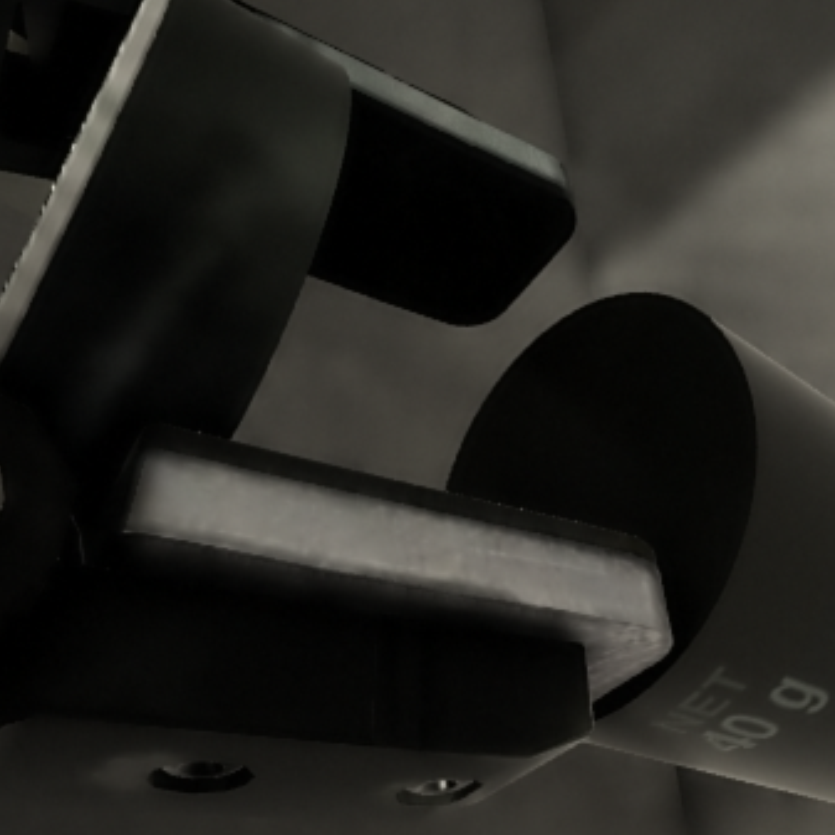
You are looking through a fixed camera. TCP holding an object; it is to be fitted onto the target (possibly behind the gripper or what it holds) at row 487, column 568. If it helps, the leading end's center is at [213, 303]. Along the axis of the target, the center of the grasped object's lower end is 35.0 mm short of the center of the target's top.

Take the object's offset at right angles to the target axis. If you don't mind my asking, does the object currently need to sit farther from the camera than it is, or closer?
closer
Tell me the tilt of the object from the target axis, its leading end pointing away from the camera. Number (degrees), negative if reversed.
-2
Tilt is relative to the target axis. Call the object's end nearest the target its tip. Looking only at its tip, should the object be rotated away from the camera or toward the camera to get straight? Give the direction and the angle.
Away from the camera, 2°
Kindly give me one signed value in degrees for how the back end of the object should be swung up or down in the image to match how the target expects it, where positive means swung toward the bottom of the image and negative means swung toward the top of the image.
-4°
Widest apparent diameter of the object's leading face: 560 px
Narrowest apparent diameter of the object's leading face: 118 px
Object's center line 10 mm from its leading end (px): [76, 248]
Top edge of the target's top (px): [656, 289]
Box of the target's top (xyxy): [432, 291, 756, 726]
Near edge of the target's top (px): [732, 567]
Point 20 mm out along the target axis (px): [391, 405]
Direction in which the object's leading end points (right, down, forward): [0.79, 0.38, 0.48]
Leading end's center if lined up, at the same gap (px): [218, 325]
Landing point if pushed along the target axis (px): [549, 463]
